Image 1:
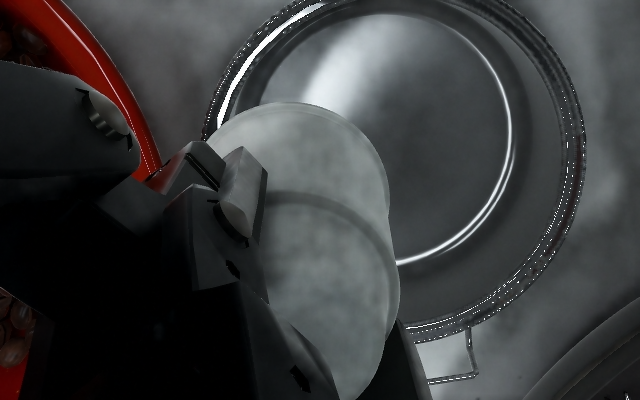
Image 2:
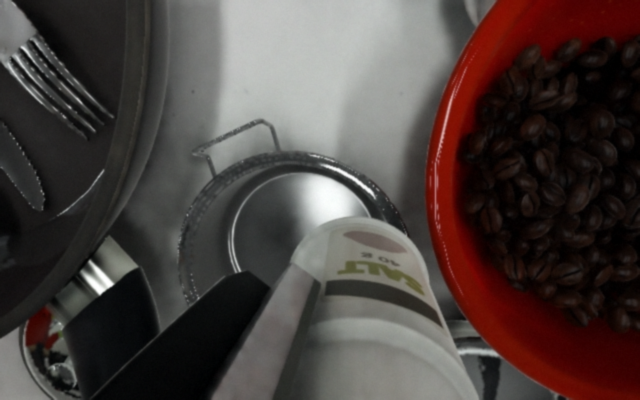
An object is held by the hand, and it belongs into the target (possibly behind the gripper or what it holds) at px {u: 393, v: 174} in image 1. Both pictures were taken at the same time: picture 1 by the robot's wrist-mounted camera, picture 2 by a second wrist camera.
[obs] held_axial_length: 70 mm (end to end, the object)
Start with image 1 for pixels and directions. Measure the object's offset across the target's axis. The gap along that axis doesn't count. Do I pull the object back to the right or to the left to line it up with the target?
right

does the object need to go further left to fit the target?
no

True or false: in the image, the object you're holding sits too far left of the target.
True
